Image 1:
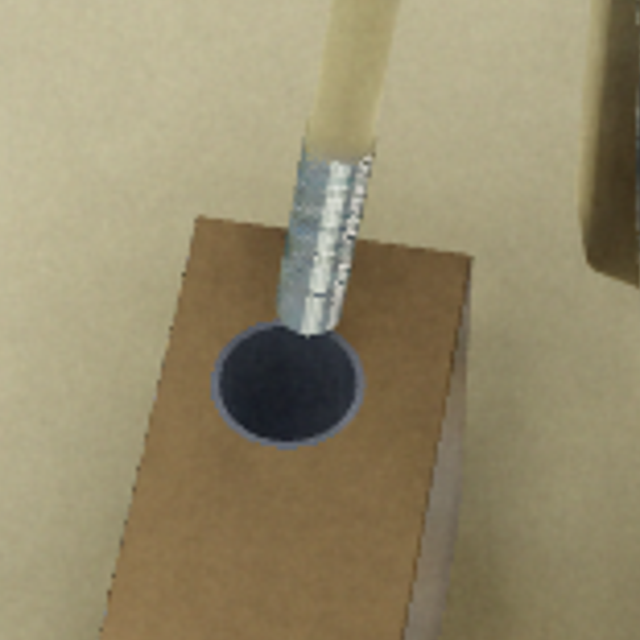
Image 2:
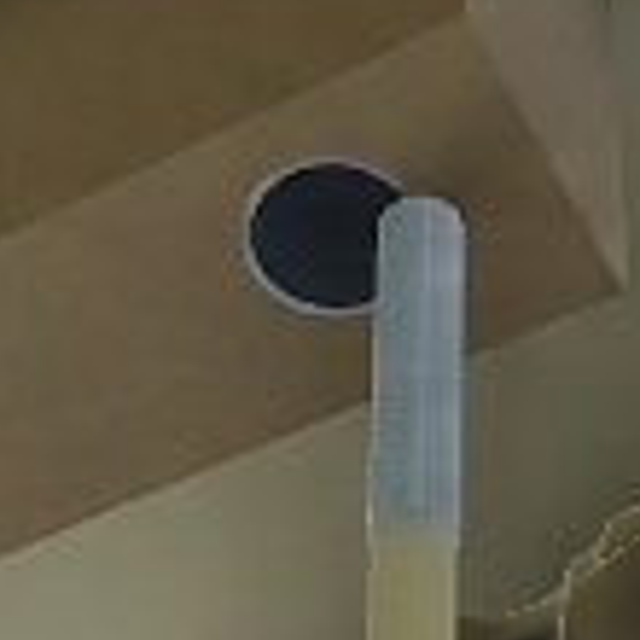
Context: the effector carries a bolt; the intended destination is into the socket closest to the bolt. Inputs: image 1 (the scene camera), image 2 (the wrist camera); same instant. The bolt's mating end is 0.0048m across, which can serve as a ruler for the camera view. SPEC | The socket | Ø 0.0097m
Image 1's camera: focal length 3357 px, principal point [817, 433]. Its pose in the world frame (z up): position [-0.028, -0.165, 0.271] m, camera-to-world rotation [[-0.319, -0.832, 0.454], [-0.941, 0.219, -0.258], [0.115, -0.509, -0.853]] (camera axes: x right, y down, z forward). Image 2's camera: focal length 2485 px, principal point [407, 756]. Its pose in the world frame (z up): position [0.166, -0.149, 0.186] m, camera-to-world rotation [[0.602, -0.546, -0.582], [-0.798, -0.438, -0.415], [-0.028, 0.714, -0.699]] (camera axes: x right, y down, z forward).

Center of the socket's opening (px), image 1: [288, 382]
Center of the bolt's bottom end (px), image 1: [308, 310]
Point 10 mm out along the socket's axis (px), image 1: [285, 307]
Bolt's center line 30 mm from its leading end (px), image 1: [349, 86]
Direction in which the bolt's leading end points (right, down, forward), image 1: [-0.22, 0.45, 0.87]
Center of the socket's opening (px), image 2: [334, 238]
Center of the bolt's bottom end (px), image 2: [420, 221]
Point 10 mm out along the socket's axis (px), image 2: [325, 342]
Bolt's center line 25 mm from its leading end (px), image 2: [413, 550]
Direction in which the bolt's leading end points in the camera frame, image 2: [0.02, -0.79, 0.61]
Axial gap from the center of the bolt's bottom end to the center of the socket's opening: 1 mm
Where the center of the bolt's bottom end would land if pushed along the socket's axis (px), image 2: [421, 207]
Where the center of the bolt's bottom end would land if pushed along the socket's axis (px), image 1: [308, 320]

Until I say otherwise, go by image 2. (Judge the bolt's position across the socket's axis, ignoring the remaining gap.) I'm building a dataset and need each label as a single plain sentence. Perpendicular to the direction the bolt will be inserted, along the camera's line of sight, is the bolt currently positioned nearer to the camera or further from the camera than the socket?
It is positioned nearer to the camera.

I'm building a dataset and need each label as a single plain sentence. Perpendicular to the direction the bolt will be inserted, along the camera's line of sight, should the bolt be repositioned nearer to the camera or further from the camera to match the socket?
It should be repositioned further from the camera.

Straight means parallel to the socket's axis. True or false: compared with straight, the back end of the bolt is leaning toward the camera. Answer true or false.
false
